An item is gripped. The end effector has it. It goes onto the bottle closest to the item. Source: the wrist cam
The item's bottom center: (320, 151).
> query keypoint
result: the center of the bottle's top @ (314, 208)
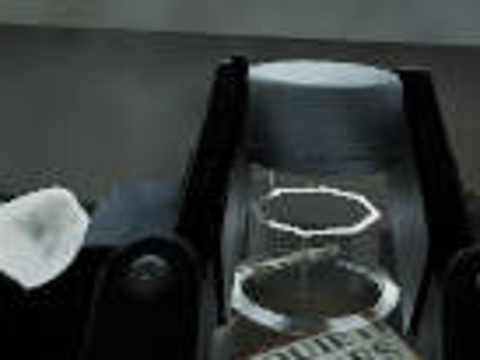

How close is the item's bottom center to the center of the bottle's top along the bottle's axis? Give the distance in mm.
10.2 mm
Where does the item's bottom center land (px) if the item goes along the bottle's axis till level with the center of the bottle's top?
(318, 209)
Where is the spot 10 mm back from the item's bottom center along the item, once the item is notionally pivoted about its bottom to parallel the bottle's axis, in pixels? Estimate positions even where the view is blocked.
(323, 94)
